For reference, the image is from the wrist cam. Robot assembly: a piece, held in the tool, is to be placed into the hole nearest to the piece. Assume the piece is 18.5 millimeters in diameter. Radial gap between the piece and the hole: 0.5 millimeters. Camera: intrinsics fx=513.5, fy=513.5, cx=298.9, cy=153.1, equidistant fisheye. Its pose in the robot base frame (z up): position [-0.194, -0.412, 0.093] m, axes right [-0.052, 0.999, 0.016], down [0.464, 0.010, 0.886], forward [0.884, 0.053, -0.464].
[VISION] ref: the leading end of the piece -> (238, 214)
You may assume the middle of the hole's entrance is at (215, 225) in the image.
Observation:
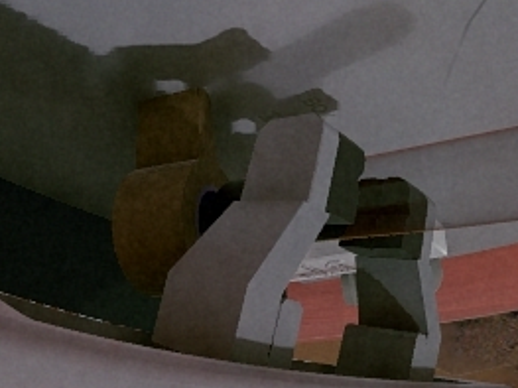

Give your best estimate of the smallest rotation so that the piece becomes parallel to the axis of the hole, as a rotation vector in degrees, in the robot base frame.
[-8, -3, -22]
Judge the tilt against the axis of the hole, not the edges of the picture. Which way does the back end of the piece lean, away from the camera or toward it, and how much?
Toward the camera, 23 degrees.
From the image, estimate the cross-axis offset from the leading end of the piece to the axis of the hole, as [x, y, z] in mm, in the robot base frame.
[1.1, 0.4, 2.0]
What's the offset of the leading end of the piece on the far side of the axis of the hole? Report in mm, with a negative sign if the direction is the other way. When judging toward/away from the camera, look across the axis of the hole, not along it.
-0.3
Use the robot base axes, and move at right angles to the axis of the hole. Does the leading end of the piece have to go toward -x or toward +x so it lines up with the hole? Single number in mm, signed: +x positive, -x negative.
+1.1
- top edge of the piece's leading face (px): (234, 179)
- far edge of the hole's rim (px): (229, 223)
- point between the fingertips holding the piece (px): (360, 157)
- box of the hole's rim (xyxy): [198, 190, 229, 261]
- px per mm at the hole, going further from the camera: 1.6
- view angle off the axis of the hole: 65 degrees
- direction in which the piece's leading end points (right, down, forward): [-0.77, 0.17, 0.62]
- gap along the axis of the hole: 7.6 mm
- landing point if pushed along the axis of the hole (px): (213, 217)
